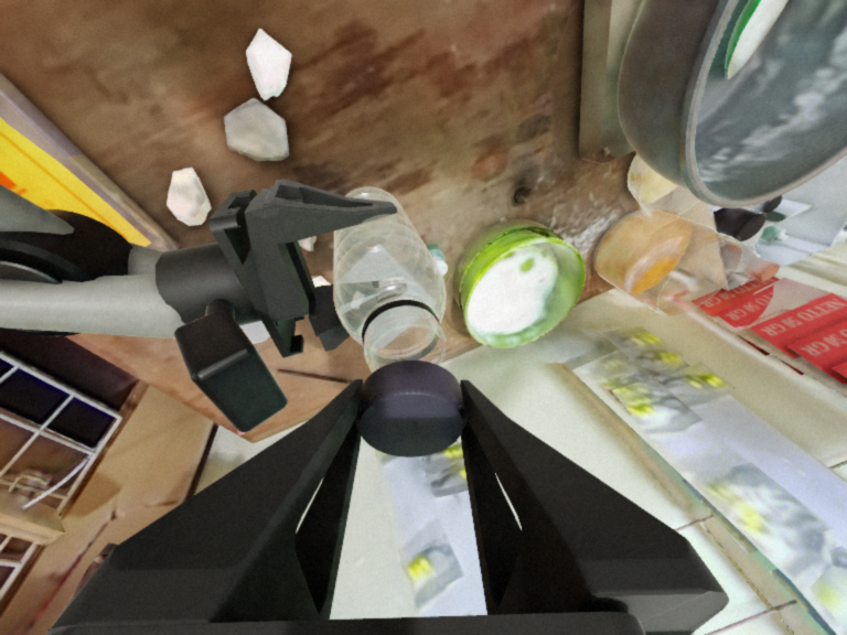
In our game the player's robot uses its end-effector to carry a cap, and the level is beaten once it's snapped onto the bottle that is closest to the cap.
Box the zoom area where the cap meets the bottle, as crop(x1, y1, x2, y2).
crop(330, 300, 530, 500)
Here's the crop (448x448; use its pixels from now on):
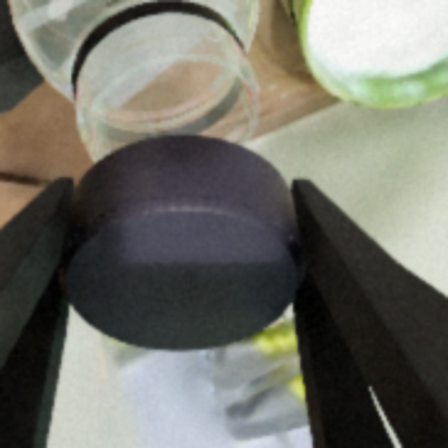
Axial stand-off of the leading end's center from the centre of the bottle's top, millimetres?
23 mm
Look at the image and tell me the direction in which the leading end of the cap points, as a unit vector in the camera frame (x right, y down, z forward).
[-0.03, -0.57, 0.82]
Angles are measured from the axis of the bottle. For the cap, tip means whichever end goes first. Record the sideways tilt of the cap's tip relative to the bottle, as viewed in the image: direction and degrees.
Right, 11.1°
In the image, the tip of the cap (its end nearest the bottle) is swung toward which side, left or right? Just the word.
right
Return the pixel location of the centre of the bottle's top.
[174, 125]
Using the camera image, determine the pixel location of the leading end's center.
[182, 216]
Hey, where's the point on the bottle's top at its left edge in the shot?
[85, 149]
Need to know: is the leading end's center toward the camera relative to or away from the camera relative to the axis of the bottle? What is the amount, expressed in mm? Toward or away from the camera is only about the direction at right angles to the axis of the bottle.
1 mm toward
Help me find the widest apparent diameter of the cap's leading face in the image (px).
224
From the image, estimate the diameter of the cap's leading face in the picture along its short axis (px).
149
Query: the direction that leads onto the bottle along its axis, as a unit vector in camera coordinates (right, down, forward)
[-0.23, -0.59, 0.77]
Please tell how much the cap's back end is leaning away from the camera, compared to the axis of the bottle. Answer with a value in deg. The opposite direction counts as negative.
-4.6
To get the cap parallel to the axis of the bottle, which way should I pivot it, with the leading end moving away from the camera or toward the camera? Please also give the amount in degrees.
4.6° toward
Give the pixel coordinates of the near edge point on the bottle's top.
[157, 57]
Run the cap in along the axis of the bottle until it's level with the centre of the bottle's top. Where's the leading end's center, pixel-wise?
[160, 125]
